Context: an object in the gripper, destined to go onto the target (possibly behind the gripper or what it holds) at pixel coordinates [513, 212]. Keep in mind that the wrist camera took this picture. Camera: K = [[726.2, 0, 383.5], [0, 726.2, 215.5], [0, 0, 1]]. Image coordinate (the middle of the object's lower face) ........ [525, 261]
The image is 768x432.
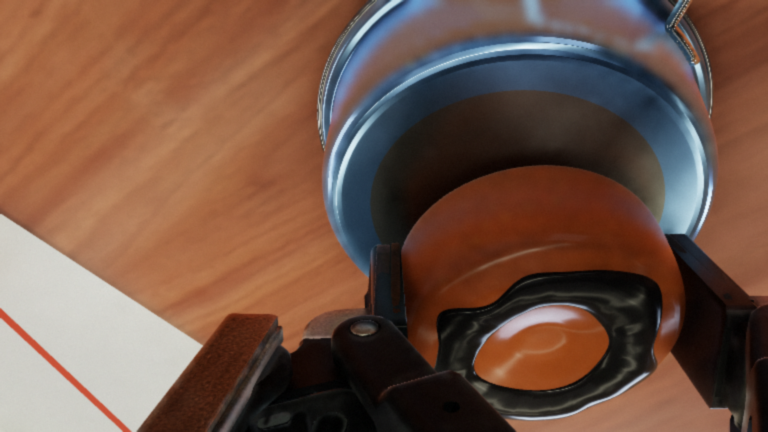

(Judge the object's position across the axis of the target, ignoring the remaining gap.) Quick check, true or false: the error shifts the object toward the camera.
False
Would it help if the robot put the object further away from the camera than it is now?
No
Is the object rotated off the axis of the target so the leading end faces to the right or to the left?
left
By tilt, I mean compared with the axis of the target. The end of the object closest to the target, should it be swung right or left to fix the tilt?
It should be swung right.
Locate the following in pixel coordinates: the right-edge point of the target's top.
[714, 197]
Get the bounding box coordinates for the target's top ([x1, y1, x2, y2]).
[326, 45, 713, 329]
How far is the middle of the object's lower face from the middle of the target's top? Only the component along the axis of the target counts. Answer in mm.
6 mm
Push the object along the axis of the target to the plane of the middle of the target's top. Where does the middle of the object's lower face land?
[523, 241]
